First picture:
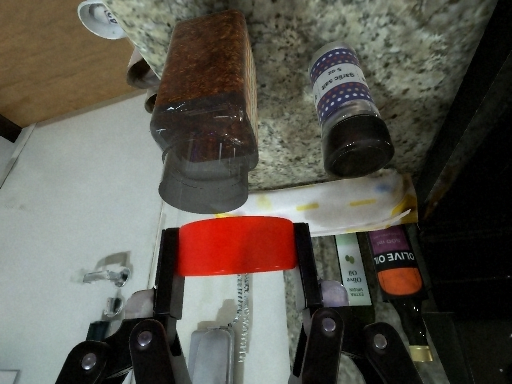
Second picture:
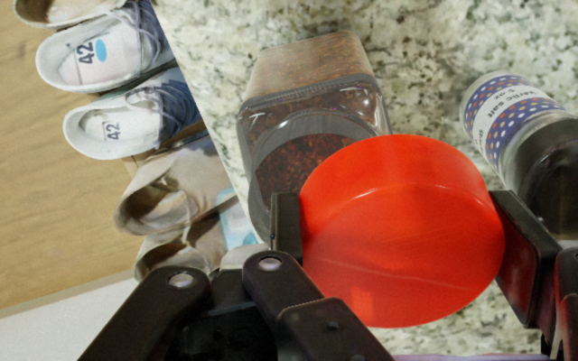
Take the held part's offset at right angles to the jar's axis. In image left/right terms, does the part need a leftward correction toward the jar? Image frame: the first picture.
Yes

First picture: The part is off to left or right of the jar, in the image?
Right

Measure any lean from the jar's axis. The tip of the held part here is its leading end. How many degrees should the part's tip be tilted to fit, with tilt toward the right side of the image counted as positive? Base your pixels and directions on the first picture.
4°

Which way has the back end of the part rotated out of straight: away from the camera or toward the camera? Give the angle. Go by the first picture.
Away from the camera, 13°

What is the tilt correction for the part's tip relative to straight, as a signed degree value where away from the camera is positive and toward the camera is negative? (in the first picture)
+13°

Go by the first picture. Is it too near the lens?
Yes

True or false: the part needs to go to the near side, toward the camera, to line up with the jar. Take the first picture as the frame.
False

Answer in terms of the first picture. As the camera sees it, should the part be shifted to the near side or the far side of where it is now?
the far side
